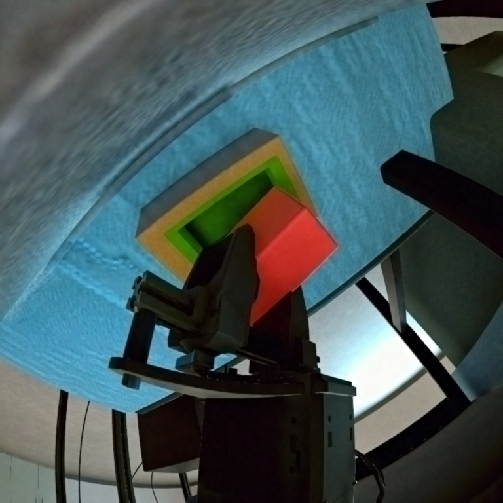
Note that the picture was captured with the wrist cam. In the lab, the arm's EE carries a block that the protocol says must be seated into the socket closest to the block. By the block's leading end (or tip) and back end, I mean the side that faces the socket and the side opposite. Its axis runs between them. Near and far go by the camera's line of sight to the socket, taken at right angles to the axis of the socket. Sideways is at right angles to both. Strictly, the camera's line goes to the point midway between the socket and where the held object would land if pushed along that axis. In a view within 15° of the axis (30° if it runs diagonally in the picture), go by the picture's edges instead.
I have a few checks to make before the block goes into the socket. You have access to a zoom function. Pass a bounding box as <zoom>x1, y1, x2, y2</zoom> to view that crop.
<zoom>140, 100, 360, 320</zoom>
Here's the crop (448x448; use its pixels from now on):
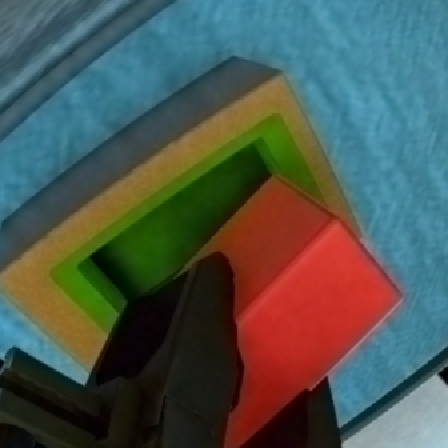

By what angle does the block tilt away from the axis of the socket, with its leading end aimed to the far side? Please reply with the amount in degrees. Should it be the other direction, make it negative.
2

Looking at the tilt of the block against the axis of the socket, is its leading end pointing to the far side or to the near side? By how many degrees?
far side, 2 degrees

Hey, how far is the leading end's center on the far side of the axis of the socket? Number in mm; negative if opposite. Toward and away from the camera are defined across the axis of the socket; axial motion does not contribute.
7.2

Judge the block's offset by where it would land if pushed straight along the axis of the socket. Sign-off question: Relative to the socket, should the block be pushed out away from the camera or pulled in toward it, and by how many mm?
In toward the camera, 7.2 mm

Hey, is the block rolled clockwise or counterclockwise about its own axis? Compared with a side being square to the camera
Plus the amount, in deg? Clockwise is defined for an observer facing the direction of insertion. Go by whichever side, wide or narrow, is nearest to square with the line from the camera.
counterclockwise, 14 degrees

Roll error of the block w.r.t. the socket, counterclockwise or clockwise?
counterclockwise

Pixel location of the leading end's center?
(227, 295)

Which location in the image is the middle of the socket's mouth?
(195, 240)

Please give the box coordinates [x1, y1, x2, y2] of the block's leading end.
[105, 170, 341, 397]

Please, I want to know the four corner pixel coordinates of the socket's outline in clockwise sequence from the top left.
(74, 266), (261, 135), (308, 219), (139, 334)

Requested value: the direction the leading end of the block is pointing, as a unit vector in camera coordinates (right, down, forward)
[-0.32, -0.50, 0.81]

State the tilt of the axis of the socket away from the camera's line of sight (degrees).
30 degrees

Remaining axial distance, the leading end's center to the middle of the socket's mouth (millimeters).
19.3 mm
